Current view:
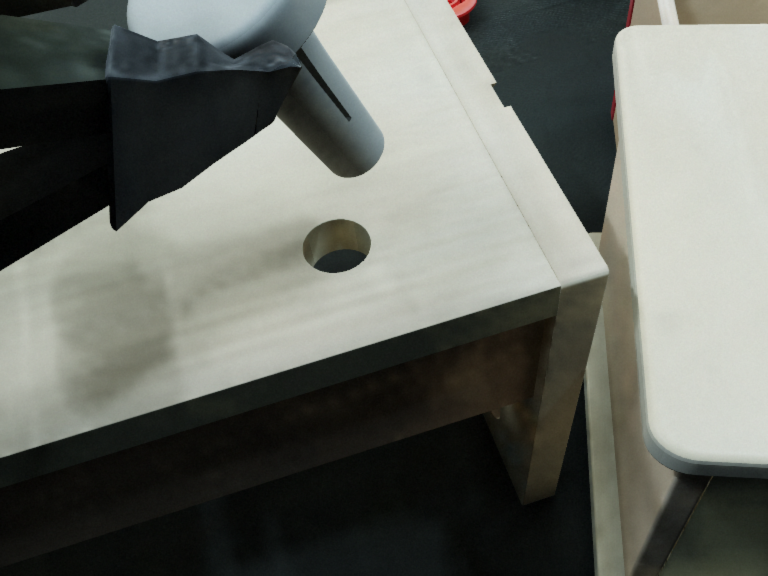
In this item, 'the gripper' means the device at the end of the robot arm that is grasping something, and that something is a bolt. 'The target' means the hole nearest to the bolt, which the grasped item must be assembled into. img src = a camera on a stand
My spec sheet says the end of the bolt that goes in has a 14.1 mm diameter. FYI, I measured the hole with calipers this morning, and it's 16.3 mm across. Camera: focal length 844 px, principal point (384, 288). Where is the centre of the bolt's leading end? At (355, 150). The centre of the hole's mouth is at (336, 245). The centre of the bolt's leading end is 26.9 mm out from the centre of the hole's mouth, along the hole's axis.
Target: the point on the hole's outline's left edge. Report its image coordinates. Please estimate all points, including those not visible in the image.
(302, 251)

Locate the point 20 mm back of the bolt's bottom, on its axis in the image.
(312, 98)

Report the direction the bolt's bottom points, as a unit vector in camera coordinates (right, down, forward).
[0.40, 0.37, 0.84]

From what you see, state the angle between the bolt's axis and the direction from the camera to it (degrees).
41

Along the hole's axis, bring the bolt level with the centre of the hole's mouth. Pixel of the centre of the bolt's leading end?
(368, 231)

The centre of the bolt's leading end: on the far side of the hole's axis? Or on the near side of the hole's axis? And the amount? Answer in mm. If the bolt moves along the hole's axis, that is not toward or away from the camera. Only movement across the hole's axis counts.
2.6 mm to the far side

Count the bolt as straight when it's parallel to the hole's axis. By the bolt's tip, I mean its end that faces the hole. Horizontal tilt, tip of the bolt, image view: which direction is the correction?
Left

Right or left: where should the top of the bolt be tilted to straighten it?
right

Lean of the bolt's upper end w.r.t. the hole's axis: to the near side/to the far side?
Near side

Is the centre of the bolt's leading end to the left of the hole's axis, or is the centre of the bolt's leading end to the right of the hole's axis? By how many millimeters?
8.2 mm right

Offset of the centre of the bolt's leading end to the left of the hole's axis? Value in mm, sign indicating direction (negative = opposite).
-8.2
